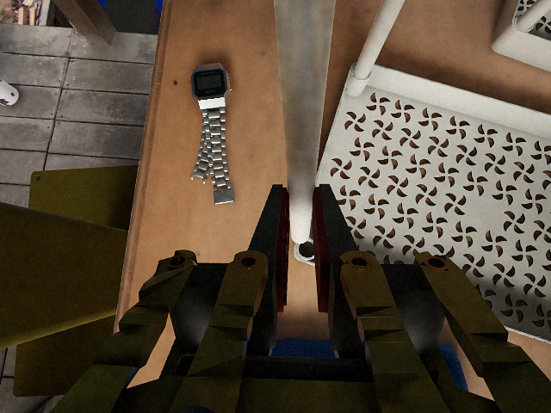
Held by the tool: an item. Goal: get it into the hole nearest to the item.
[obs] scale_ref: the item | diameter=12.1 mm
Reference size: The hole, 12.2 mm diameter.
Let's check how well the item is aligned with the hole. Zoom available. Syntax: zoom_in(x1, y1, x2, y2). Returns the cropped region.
zoom_in(240, 200, 340, 300)
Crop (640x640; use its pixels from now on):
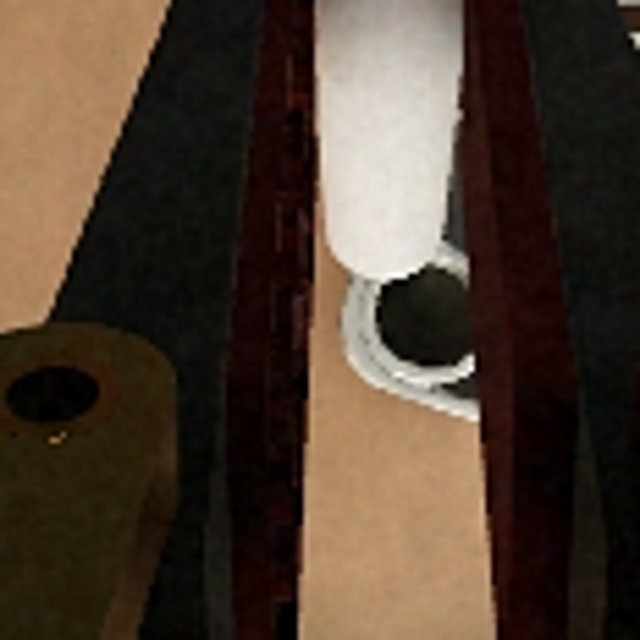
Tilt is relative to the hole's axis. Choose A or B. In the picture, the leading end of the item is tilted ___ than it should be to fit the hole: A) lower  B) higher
A
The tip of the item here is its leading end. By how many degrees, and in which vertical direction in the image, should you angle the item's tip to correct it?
12° up
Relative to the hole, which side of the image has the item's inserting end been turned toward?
Right
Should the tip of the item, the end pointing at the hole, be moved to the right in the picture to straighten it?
No
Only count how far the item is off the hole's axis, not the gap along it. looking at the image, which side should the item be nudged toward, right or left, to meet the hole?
right
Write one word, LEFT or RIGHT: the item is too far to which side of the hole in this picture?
LEFT
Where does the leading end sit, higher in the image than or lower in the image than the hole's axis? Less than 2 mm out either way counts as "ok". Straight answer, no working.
higher
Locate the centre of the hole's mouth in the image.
(430, 312)
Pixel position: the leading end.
(384, 224)
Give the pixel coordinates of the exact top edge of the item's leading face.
(383, 168)
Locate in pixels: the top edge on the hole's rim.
(429, 257)
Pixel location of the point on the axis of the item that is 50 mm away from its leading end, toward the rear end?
(387, 42)
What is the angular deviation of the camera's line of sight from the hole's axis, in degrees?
6 deg
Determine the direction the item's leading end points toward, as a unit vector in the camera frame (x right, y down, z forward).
[0.07, 0.38, 0.92]
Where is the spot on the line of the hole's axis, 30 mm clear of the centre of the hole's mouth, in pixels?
(460, 298)
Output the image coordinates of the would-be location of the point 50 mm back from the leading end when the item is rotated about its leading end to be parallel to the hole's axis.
(431, 167)
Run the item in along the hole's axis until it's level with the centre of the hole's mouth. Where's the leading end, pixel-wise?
(370, 240)
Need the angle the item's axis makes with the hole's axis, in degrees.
13 deg
